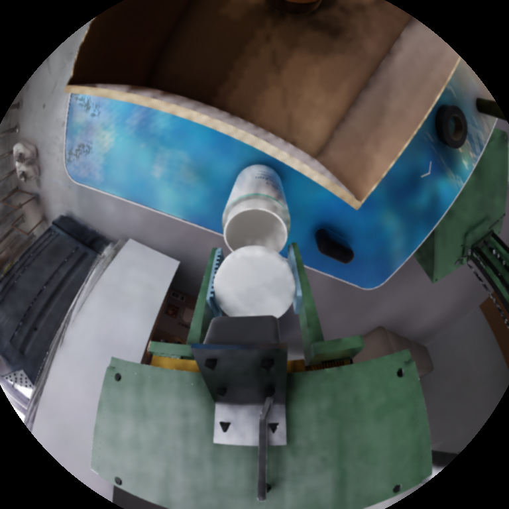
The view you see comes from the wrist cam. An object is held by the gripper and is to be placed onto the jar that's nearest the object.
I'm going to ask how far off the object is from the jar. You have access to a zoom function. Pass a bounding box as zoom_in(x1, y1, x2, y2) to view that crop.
zoom_in(220, 170, 370, 320)
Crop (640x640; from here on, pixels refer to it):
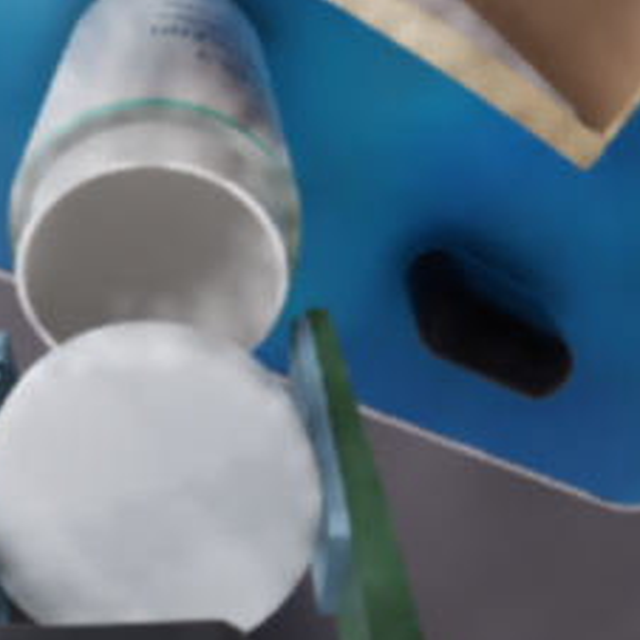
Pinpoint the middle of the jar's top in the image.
(151, 282)
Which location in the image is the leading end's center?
(149, 475)
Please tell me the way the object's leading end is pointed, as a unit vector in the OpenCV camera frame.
[0.04, -0.26, 0.96]
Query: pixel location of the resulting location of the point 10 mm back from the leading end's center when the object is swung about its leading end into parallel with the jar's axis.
(147, 523)
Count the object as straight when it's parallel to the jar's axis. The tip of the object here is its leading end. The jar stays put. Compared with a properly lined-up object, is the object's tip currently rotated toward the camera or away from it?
The tip is rotated 24° away from the camera.
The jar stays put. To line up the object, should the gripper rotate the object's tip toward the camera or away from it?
Rotate the tip 24° toward the camera.
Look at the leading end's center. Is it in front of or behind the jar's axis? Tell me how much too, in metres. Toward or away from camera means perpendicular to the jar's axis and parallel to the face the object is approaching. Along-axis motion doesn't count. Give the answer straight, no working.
behind, 0.0239 m
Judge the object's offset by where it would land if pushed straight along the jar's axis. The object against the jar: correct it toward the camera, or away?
toward the camera
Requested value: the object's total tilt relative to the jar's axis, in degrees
24°
